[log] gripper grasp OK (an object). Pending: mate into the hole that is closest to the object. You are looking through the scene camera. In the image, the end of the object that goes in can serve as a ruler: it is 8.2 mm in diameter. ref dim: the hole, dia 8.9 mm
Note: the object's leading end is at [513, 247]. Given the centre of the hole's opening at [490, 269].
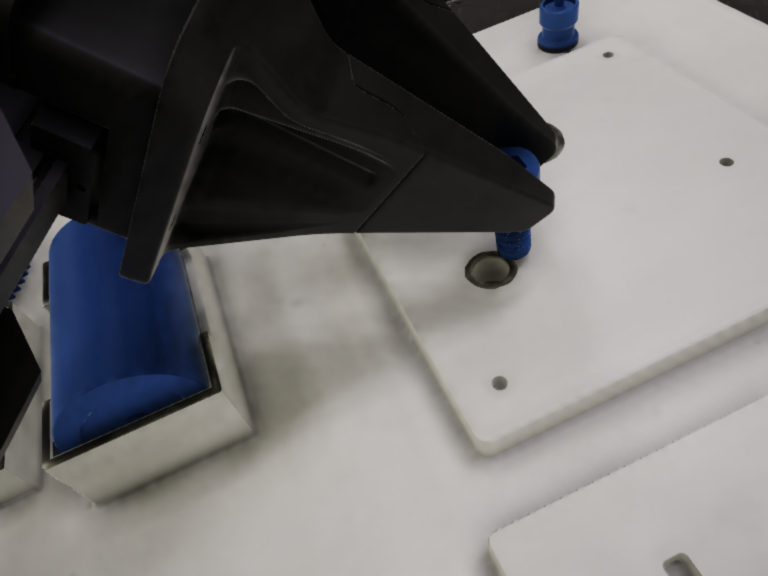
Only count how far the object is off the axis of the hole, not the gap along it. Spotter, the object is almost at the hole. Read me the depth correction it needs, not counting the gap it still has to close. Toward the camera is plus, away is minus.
+5 mm
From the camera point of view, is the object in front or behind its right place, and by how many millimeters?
Behind, 5 mm
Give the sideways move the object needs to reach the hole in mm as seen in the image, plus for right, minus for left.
-6 mm
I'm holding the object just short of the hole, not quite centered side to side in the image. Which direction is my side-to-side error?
Rightward.
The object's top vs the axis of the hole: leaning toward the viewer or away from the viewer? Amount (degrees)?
toward, 6.4°
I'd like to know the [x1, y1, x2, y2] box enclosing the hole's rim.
[472, 255, 509, 283]
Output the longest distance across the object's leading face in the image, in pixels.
34 px
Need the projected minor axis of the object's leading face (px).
27 px
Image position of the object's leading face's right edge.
[531, 245]
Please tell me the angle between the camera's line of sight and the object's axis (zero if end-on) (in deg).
36.4°
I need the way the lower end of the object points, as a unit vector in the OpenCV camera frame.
[0.22, 0.54, 0.81]
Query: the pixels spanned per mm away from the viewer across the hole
3.1
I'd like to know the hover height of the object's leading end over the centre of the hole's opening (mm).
2 mm
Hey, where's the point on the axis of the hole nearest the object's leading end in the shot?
[490, 263]
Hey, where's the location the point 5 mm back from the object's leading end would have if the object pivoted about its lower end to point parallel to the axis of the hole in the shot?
[513, 232]
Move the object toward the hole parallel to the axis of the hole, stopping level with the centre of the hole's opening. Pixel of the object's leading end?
[514, 253]
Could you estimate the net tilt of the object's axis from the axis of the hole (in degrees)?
6.5°
